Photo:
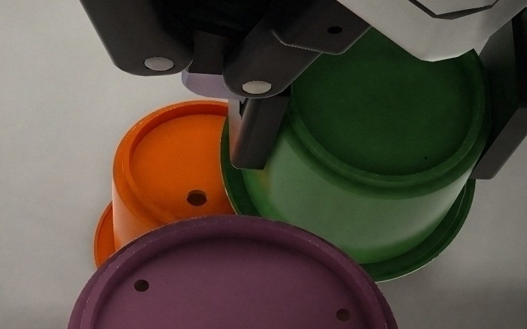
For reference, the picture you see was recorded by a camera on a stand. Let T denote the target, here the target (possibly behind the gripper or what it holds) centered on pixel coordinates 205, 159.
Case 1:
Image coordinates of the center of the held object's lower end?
(346,163)
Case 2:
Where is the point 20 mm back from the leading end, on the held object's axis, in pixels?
(367,124)
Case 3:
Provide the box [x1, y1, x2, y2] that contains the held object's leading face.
[219, 48, 472, 286]
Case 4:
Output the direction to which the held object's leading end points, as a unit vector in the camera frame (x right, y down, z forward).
[-0.12, 0.39, 0.91]
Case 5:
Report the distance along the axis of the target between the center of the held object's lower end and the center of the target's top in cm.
1.14 cm
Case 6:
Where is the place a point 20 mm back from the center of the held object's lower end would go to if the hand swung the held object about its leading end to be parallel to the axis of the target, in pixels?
(355,99)
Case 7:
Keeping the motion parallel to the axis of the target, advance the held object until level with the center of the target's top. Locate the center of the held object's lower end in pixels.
(342,197)
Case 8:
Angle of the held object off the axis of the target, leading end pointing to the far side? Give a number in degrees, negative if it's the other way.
17
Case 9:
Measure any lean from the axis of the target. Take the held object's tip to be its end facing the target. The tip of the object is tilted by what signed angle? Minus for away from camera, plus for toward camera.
-17°
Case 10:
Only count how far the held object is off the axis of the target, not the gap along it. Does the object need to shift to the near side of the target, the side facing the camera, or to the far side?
far
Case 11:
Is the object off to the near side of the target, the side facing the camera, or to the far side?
near
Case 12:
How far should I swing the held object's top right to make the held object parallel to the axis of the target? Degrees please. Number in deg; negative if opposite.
-7
